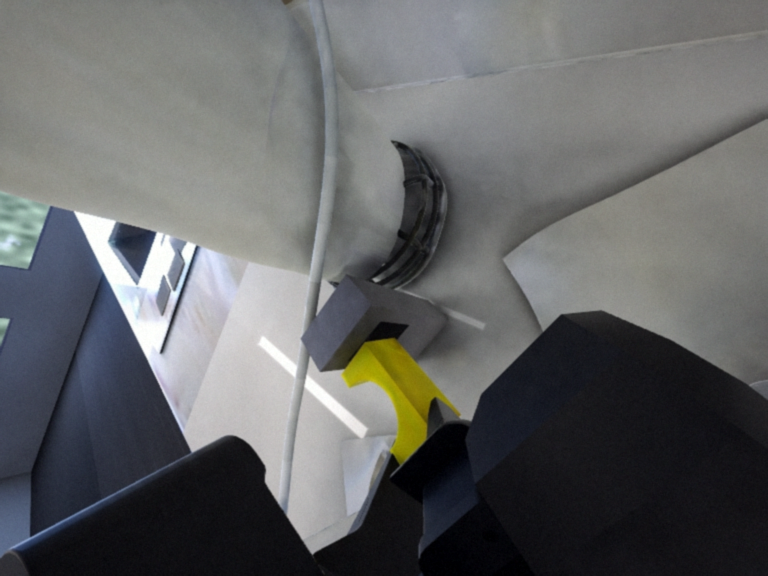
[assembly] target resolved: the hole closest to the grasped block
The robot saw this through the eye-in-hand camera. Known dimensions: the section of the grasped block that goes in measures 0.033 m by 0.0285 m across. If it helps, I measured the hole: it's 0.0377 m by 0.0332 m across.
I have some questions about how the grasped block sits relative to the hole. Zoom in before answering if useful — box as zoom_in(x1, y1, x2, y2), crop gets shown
zoom_in(270, 300, 470, 500)
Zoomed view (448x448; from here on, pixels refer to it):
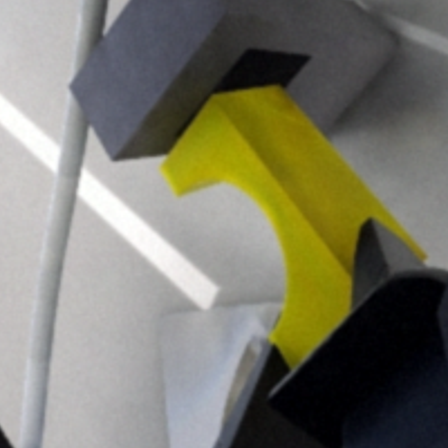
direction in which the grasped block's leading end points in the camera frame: [-0.59, -0.62, 0.52]
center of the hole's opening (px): [247, 93]
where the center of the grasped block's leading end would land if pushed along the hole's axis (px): [218, 120]
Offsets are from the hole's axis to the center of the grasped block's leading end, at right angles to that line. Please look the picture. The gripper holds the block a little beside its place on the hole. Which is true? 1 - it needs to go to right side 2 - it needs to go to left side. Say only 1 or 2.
1
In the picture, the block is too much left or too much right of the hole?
Too much left
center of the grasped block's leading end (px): [221, 123]
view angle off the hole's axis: 66.2 deg
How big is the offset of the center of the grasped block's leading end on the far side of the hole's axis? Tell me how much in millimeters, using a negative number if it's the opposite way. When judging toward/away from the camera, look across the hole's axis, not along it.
1.9
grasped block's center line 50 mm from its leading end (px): [334, 273]
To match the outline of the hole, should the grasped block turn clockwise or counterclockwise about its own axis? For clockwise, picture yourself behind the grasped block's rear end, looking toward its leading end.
clockwise
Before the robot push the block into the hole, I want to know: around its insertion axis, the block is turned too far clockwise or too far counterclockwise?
Too far counterclockwise
